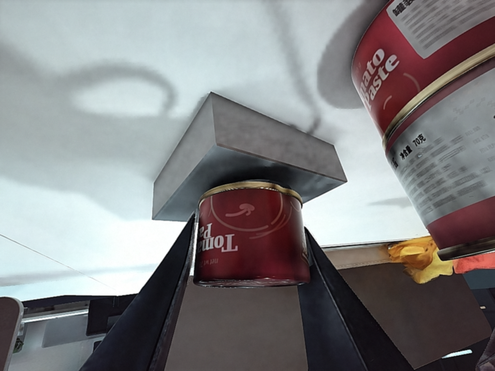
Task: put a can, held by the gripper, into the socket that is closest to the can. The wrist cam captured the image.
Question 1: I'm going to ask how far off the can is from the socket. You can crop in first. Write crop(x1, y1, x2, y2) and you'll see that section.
crop(110, 100, 360, 350)
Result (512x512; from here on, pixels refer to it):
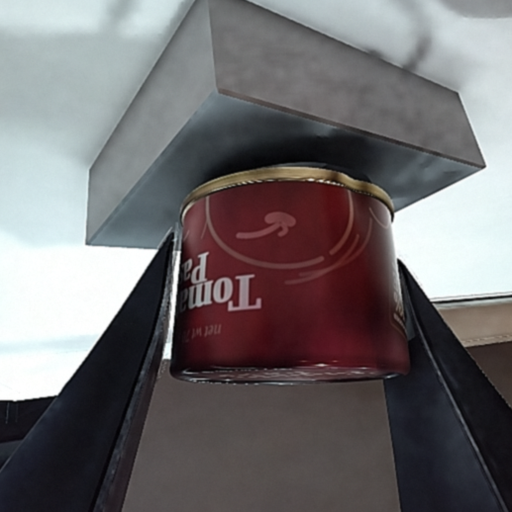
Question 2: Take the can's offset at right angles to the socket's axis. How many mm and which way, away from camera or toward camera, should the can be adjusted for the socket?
16.0 mm away from the camera.
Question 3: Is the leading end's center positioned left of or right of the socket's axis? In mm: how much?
Right, 1.0 mm
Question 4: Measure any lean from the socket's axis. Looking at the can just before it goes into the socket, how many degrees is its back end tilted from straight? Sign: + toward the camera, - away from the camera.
+2.1°
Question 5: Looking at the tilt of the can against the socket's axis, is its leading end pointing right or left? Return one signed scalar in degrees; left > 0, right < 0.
-7.3
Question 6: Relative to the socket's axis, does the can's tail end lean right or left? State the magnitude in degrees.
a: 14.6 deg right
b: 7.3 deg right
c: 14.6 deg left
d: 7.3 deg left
d
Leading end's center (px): (286, 215)
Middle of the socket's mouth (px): (281, 206)
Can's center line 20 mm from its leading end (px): (288, 292)
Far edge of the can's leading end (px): (291, 248)
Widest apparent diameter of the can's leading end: 212 px
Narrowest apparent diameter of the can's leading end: 83 px
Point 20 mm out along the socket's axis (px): (291, 271)
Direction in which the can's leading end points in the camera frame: [-0.01, -0.88, 0.47]
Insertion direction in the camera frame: [-0.14, -0.89, 0.44]
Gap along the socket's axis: 9.2 mm
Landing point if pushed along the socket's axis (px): (281, 183)
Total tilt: 7.6 deg
